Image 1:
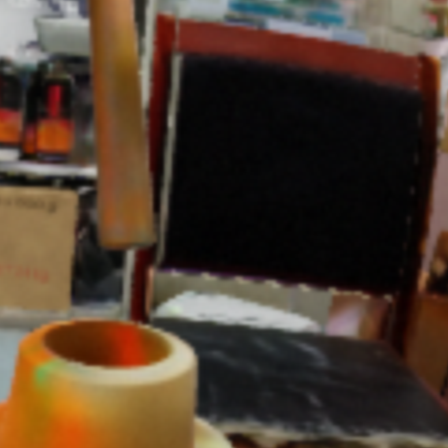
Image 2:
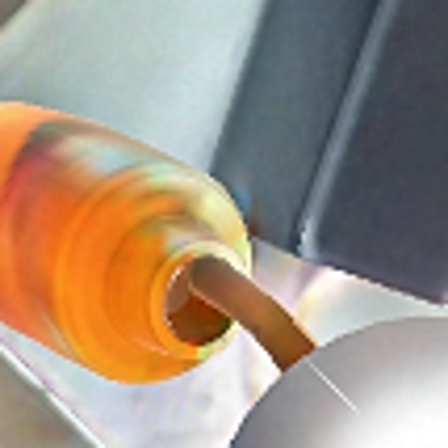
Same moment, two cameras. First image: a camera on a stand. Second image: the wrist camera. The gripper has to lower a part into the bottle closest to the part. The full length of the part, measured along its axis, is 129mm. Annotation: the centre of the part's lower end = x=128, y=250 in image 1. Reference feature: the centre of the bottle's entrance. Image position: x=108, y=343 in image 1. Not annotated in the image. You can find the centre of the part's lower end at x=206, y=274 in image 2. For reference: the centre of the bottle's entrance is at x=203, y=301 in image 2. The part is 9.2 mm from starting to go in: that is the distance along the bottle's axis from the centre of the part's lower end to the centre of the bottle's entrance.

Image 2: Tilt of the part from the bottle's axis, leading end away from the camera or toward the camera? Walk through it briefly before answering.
Leading end at x=206, y=274
50 mm back along its center line: x=293, y=366
If it were straight, that would be at x=393, y=359
The difference has a component of 77.8 px toward the camera
At about 6.36 px/mm, that's 77.8 / 6.36 = 12.2 mm
Its tail end leans asin(12.2 / 50) = 14° that way, so its leading end points away from the camera
Answer: Away
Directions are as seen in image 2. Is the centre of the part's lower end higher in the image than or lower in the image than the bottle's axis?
Higher
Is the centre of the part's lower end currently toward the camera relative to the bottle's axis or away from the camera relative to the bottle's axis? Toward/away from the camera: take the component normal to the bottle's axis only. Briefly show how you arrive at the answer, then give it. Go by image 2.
Image 2: leading end at x=206, y=274, bottle at x=203, y=301
Image 1: leading end at x=128, y=250, bottle at x=108, y=343
Let g be the gap along the axis, d the offset away from image 2's camera, and s the offset downward in image 2
s ≈ -4.2 mm
In image 2 it looks -1.5 mm out along the axis: 0.52 g + 0.85 d + 0.02 s = -1.5
In image 1 it looks 11.6 mm out along the axis: 0.93 g - 0.35 d - 0.13 s = 11.6
Solving: g = 9.2 mm, d = -7.3 mm
Answer: Toward
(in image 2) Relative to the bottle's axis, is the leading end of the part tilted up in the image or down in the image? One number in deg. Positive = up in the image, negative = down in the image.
+7
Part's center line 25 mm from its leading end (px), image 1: x=104, y=50
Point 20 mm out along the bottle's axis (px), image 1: x=123, y=170
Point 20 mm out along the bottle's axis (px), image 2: x=263, y=331
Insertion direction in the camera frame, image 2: [-0.46, -0.34, 0.82]
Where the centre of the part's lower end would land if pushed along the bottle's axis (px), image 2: x=180, y=262
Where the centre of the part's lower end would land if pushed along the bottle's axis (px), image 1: x=121, y=320
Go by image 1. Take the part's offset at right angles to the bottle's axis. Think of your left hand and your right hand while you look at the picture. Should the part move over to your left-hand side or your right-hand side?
It should move over to the left-hand side.
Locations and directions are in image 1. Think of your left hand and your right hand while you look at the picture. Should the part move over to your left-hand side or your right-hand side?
It should move over to the left-hand side.
